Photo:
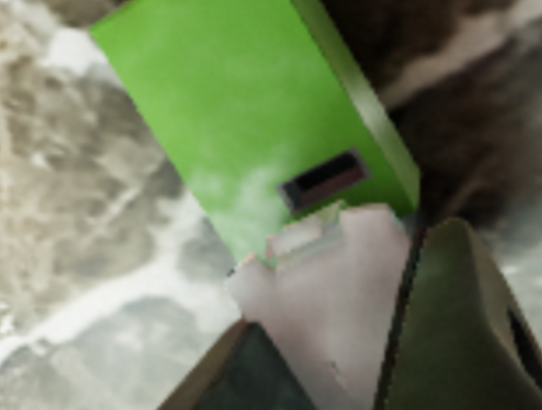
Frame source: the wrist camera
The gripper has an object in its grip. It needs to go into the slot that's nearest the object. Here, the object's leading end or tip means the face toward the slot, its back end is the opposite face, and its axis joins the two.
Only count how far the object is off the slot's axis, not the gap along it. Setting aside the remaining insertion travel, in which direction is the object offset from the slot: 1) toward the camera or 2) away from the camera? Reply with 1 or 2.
2
